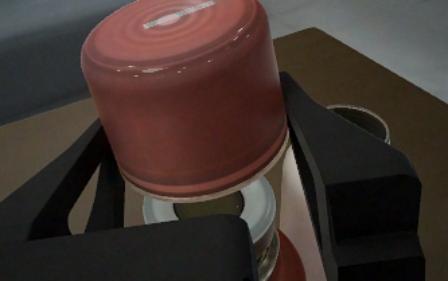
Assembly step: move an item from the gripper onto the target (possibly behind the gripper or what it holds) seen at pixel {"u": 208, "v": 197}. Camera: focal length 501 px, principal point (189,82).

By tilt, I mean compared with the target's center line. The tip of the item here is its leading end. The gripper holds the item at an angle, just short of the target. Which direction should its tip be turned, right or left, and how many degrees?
Left, 9.4 degrees
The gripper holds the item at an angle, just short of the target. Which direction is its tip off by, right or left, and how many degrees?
Right, 9.4 degrees
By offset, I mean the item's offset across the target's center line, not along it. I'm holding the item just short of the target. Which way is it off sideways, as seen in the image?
Left.
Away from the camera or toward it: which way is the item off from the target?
away
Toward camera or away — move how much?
6 mm toward the camera.
